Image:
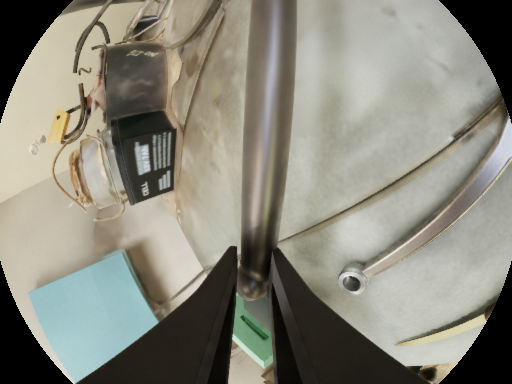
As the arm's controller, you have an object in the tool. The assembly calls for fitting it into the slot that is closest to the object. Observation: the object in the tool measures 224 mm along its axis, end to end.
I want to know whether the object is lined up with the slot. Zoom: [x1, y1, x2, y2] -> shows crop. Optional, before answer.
[140, 164, 360, 384]
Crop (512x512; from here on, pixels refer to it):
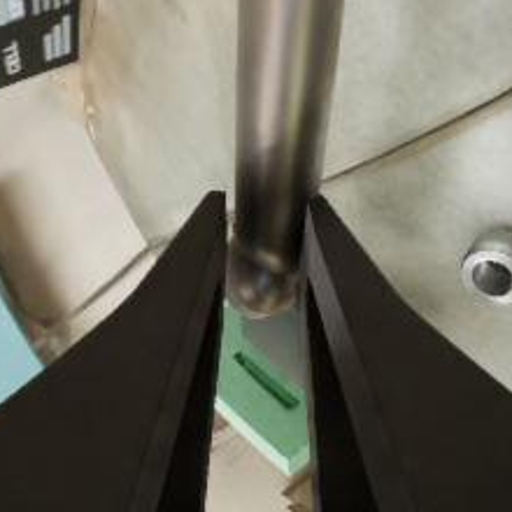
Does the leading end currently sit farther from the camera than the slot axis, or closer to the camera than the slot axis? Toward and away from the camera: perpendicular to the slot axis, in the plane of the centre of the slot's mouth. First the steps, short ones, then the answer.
Leading end at (274, 363), slot at (263, 380)
Gap along the axis ≈ 27.3 mm
Pushed straight in, it lands at (279, 393)
Its miss has a component of 15.3 px closer to the camera
Scale that way ≈ 2.29 px/mm
Offset = 15.3 / 2.29 = 6.7 mm
Final answer: closer
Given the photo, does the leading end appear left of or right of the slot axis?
right
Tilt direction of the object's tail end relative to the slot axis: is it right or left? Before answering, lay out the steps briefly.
Leading end at (274, 363)
50 mm back along its center line: (282, 272)
If it were straight, that would be at (262, 270)
The difference has a component of 19.7 px right
At about 4.32 px/mm, that's 19.7 / 4.32 = 4.6 mm
Its tail end leans asin(4.6 / 50) = 5° that way, so its leading end points left
Final answer: right
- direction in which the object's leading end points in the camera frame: [-0.03, 0.91, 0.41]
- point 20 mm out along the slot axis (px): (259, 358)
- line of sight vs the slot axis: 25°
